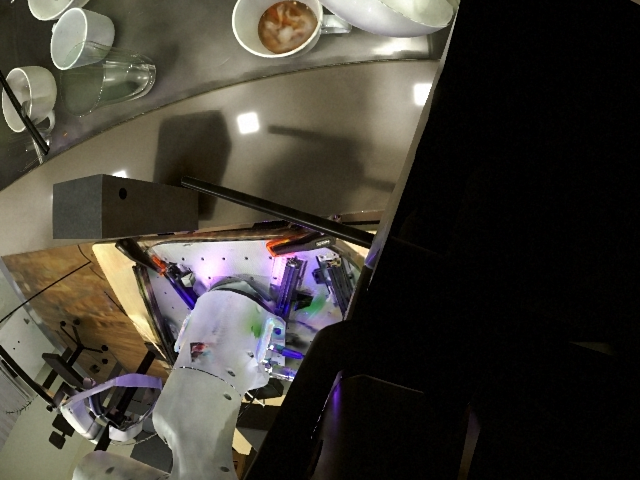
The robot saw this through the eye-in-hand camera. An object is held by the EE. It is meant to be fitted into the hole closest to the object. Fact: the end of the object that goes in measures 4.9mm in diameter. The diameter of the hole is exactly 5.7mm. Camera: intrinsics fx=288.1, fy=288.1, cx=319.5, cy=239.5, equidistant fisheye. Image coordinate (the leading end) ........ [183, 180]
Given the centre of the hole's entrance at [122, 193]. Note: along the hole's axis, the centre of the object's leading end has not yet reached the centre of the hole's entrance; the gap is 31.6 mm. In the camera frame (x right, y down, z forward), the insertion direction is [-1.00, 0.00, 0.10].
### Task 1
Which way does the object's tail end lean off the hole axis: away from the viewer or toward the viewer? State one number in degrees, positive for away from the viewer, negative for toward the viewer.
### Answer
-7

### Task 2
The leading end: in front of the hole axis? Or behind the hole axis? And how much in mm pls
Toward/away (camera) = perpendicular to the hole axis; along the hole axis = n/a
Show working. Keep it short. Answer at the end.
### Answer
Leading end at [183, 180], hole at [122, 193]
Gap along the axis ≈ 31.6 mm
Pushed straight in, it lands at [131, 186]
Its miss has a component of 9.2 px away from the viewer
Scale that way ≈ 1.35 px/mm
Offset = 9.2 / 1.35 = 6.8 mm
Answer: 6.8 mm behind

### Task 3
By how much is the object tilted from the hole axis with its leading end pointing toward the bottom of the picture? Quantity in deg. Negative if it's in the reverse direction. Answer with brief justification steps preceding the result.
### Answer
Leading end at [183, 180]
50 mm back along its center line: [286, 213]
If it were straight, that would be at [294, 173]
The difference has a component of 39.2 px toward the bottom of the picture
At about 2.61 px/mm, that's 39.2 / 2.61 = 15.0 mm
Its tail end leans asin(15.0 / 50) = 17° that way, so its leading end points toward the top of the picture
Answer: -17
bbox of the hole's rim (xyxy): [118, 187, 126, 199]
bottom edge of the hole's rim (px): [123, 199]
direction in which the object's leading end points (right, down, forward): [-0.94, -0.32, 0.13]
